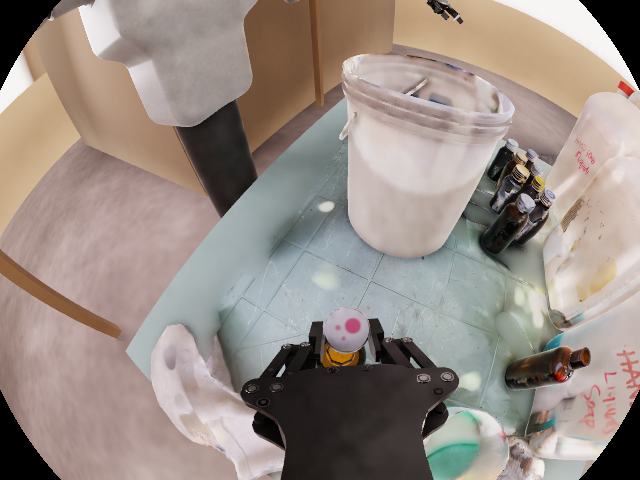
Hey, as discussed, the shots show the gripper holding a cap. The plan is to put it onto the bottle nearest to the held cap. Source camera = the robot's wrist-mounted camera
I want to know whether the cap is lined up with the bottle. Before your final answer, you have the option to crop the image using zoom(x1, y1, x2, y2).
zoom(290, 280, 390, 380)
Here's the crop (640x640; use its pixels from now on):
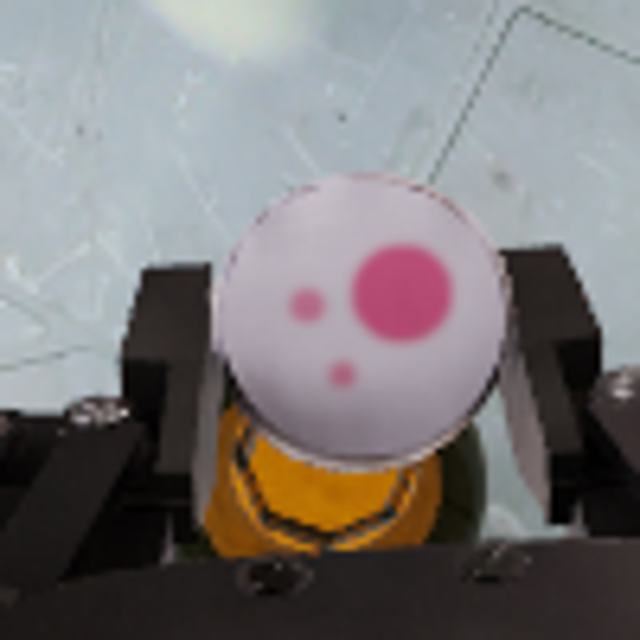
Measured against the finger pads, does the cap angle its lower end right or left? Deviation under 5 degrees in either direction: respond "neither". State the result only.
neither
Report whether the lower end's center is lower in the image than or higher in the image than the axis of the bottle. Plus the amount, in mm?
7.5 mm higher
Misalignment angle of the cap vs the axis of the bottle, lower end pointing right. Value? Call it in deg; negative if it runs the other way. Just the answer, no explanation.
1
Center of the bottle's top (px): (328, 453)
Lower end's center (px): (357, 337)
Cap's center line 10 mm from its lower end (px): (360, 326)
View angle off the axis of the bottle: 8 degrees
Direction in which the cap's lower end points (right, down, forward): [0.07, 0.47, 0.88]
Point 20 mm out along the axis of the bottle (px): (335, 430)
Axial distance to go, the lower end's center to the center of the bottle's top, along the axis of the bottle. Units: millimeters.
Hard to tell from nearly end-on: roughly 25 to 46 mm. A side view would settle it.
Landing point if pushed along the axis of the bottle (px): (342, 395)
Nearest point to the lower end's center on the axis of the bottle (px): (341, 407)
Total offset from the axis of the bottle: 7.7 mm
